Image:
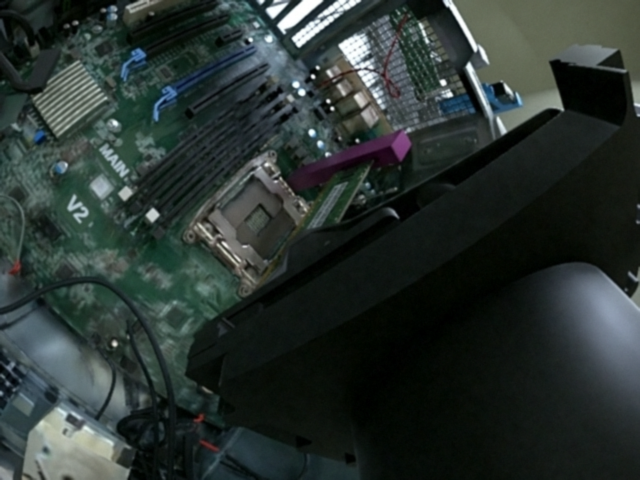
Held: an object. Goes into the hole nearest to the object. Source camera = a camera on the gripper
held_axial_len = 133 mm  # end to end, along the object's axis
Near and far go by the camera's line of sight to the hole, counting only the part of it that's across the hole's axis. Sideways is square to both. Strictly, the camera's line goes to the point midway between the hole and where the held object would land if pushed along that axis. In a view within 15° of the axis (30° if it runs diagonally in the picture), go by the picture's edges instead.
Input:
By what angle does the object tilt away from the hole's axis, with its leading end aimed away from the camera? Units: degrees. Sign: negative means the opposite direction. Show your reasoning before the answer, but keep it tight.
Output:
If it were straight, the object would be seen about 46° from end-on
It's seen about 40° from end-on
Its tail end leans 46 - 40 = 6° closer to the camera, so its leading end points farther from the camera
=> 6
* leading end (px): (353, 167)
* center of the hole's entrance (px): (358, 164)
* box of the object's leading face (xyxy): [333, 159, 374, 175]
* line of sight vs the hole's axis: 45 degrees
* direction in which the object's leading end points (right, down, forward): [0.43, -0.71, 0.56]
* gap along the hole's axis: 4.8 mm
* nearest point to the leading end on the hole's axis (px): (355, 169)
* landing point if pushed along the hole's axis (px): (356, 163)
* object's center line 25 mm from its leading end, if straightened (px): (333, 192)
